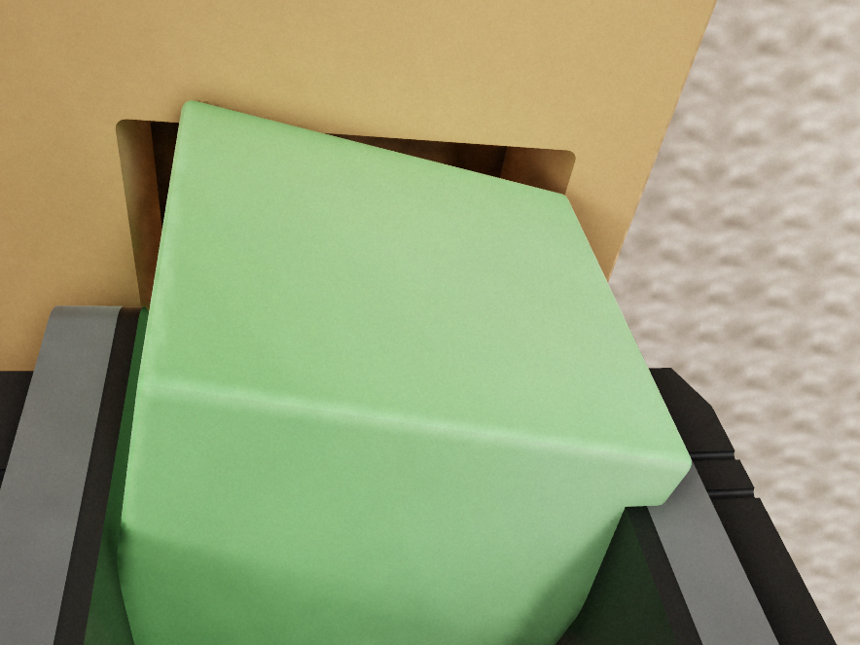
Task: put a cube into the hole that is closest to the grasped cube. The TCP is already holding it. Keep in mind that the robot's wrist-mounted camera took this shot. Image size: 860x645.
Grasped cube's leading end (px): (342, 306)
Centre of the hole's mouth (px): (343, 311)
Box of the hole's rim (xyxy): [113, 118, 578, 437]
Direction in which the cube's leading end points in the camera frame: [-0.14, -0.71, 0.69]
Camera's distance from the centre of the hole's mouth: 9.2 cm
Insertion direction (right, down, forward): [-0.13, -0.76, 0.63]
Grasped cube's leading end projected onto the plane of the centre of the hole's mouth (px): (341, 295)
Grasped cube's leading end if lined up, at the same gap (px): (344, 322)
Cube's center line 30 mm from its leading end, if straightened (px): (364, 551)
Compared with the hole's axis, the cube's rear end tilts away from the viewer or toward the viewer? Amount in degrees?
Toward, 4°
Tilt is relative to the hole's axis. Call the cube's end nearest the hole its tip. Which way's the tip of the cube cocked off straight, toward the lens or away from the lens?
Away
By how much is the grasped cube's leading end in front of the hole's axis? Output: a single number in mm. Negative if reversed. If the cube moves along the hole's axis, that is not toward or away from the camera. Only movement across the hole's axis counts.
2.3
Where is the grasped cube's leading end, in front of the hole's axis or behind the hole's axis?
In front
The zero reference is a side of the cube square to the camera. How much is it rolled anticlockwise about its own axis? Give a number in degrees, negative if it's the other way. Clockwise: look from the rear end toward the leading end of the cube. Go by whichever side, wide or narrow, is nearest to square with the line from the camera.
-19
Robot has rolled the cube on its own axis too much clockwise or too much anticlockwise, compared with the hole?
clockwise
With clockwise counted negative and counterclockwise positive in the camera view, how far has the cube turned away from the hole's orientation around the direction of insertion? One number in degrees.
-11°
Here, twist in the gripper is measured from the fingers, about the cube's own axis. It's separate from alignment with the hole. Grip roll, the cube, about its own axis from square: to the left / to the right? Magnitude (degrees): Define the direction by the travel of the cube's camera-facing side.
Right, 12°
